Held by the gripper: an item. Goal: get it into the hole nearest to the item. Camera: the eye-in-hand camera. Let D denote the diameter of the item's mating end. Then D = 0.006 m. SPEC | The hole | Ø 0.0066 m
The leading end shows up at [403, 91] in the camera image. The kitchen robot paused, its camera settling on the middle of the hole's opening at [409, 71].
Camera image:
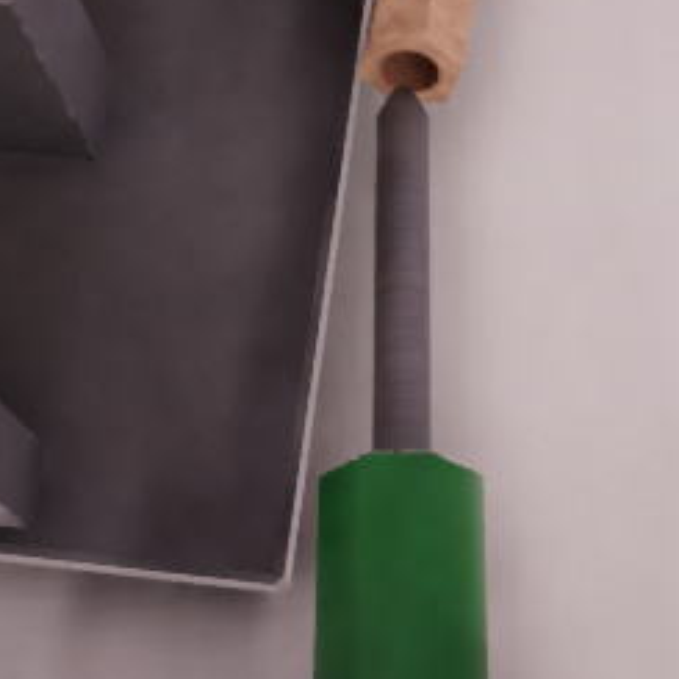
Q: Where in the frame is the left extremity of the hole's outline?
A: [381, 65]
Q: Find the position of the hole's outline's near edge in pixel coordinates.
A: [413, 51]
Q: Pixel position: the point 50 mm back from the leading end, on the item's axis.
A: [401, 488]
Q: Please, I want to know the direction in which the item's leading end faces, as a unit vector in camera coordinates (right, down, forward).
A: [0.00, -0.89, 0.45]
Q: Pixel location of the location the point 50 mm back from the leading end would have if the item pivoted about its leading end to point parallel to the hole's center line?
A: [332, 483]
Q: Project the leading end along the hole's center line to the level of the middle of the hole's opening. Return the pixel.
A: [404, 82]
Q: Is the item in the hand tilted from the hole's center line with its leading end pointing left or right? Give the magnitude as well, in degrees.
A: Left, 7.9°
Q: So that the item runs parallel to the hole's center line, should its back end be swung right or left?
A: Left
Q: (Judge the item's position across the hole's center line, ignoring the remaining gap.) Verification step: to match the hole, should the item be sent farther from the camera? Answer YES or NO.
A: NO
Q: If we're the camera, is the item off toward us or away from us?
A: away from us
